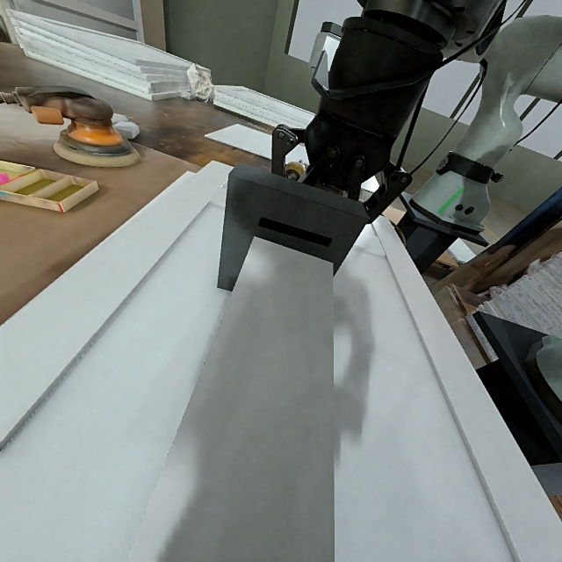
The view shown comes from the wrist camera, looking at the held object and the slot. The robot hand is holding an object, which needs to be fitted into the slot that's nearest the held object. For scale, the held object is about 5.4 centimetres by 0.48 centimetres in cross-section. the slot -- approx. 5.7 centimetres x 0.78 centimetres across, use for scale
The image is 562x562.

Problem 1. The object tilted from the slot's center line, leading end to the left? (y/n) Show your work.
Leading end at (293, 252)
50 mm back along its center line: (281, 317)
If it were straight, that would be at (287, 312)
The difference has a component of 5.3 px to the left
At about 2.04 px/mm, that's 5.3 / 2.04 = 2.6 mm
Its rear end leans asin(2.6 / 50) = 3° that way, so its leading end points to the right
=> No
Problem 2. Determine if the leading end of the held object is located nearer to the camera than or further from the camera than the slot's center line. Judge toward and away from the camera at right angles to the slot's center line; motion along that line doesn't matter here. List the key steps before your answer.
Leading end at (293, 252), slot at (295, 232)
Gap along the axis ≈ 28.5 mm
Pushed straight in, it lands at (295, 230)
Its miss has a component of 1.8 px nearer to the camera
Scale that way ≈ 1.19 px/mm
Offset = 1.8 / 1.19 = 1.5 mm
=> Nearer
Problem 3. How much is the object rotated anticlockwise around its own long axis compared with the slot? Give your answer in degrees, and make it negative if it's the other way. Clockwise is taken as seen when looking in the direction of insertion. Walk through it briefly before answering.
Across its leading end, its midline runs from (253, 238) to (331, 265)
Matched to the slot, that would run from (253, 239) to (332, 264)
So it's rolled about 2° clockwise
=> -2
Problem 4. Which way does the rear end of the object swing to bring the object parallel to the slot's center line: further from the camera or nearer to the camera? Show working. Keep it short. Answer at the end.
If it were straight, the object would be seen about 35° from end-on
It's seen about 41° from end-on
Its rear end leans 41 - 35 = 6° further from the camera, so its leading end points nearer to the camera
=> Nearer
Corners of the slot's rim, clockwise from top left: (259, 216), (332, 238), (328, 247), (257, 225)
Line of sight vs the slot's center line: 30°
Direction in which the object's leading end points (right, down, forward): [0.16, -0.74, 0.66]
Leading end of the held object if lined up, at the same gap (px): (293, 254)
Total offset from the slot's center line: 1.5 mm
